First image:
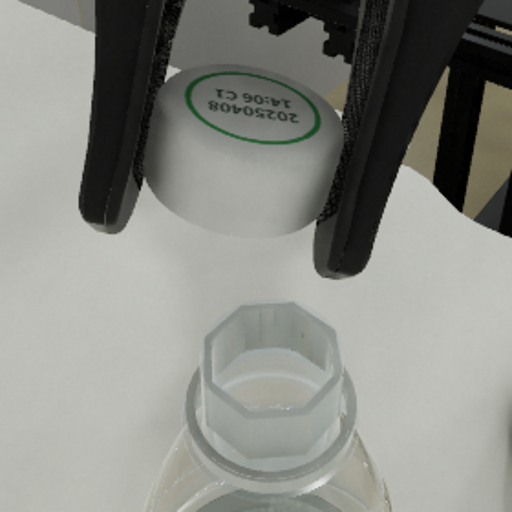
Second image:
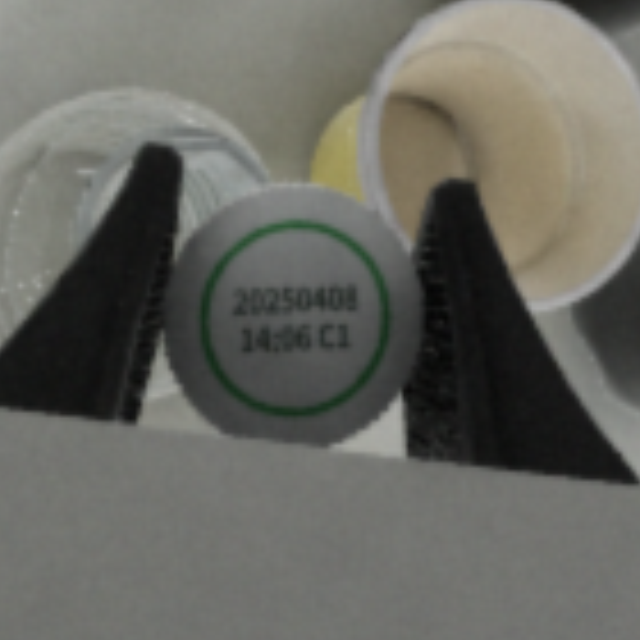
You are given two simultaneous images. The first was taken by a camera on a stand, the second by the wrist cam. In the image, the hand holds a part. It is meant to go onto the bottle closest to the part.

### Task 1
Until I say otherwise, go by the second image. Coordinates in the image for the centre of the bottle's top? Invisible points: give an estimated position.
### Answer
(199,223)
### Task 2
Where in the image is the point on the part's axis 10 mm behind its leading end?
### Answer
(294,314)
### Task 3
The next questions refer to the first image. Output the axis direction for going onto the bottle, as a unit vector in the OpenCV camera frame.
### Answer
[-0.02, 0.85, 0.52]
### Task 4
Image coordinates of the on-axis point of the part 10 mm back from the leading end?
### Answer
(248,128)
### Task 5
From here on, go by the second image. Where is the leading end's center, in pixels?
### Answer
(290,307)
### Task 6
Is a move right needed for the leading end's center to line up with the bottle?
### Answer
no
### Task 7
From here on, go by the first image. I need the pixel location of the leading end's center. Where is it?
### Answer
(235,178)
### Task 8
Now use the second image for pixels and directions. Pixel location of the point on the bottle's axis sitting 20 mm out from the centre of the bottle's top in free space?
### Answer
(229,215)
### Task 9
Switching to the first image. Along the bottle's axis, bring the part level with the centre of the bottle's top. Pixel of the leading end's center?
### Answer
(238,301)
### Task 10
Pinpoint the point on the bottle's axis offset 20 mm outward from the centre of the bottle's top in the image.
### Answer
(272,271)
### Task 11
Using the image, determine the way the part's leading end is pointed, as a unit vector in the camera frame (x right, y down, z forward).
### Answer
[-0.23, 0.87, 0.43]
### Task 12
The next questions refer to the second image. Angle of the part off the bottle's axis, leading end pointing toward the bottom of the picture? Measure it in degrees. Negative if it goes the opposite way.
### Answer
-5
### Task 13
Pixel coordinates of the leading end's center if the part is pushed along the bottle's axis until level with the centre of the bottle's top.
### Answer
(236,306)
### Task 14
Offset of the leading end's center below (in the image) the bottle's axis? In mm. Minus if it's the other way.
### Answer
11.9
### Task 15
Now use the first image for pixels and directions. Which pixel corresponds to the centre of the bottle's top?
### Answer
(271,353)
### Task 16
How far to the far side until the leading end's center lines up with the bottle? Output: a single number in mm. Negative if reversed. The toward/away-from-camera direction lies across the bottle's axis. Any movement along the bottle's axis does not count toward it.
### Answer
-11.9
